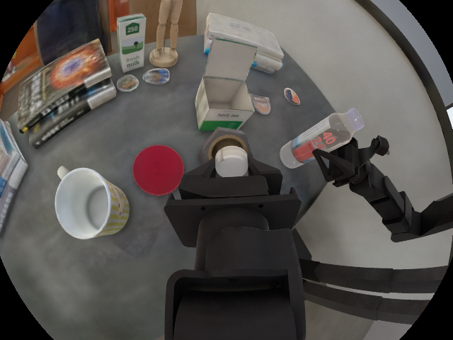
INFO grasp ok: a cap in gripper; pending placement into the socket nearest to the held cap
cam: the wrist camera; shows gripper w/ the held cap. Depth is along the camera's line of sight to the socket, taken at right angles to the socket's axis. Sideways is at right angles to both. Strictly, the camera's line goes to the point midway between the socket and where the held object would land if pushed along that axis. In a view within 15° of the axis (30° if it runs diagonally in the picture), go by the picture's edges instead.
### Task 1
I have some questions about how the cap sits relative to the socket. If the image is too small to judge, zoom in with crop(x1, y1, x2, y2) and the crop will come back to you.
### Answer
crop(190, 110, 290, 210)
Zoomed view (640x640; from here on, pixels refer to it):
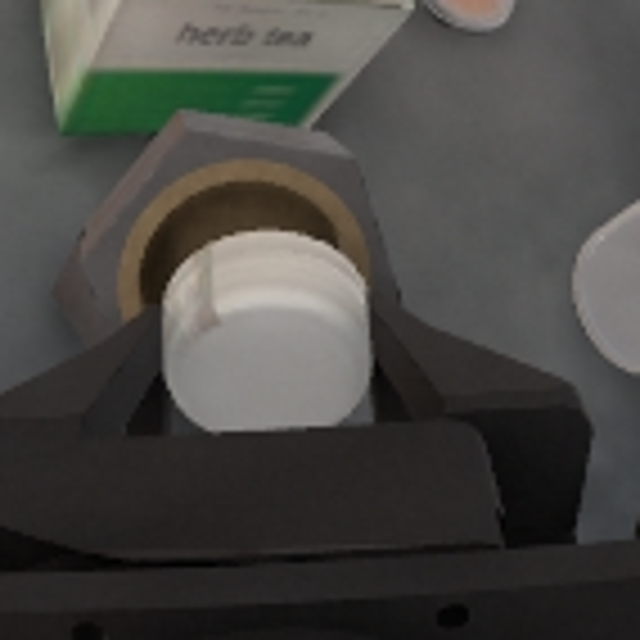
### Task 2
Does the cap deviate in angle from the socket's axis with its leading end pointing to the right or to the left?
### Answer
right
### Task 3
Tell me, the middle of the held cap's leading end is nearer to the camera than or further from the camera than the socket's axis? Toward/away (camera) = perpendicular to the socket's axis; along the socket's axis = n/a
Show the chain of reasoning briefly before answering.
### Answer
Leading end at [266, 308], socket at [246, 286]
Gap along the axis ≈ 10.8 mm
Pushed straight in, it lands at [260, 293]
Its miss has a component of 11.8 px further from the camera
Scale that way ≈ 4.49 px/mm
Offset = 11.8 / 4.49 = 2.6 mm
=> further
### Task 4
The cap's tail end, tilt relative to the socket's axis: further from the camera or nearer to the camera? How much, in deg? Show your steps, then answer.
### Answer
Leading end at [266, 308]
20 mm back along its center line: [268, 378]
If it were straight, that would be at [279, 341]
The difference has a component of 34.3 px further from the camera
At about 4.96 px/mm, that's 34.3 / 4.96 = 6.9 mm
Its tail end leans asin(6.9 / 20) = 20° that way, so its leading end points nearer to the camera
=> 20° further
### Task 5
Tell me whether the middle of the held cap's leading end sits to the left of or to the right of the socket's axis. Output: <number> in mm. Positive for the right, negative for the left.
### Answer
2.2
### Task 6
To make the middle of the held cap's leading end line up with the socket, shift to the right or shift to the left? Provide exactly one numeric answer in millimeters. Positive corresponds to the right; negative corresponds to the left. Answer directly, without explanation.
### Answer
-2.2
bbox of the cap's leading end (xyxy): [164, 227, 368, 380]
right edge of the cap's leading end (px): [366, 286]
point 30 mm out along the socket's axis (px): [262, 331]
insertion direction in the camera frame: [-0.09, -0.37, 0.93]
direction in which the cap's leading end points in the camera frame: [0.00, -0.71, 0.70]
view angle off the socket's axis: 17°
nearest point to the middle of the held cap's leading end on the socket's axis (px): [251, 301]
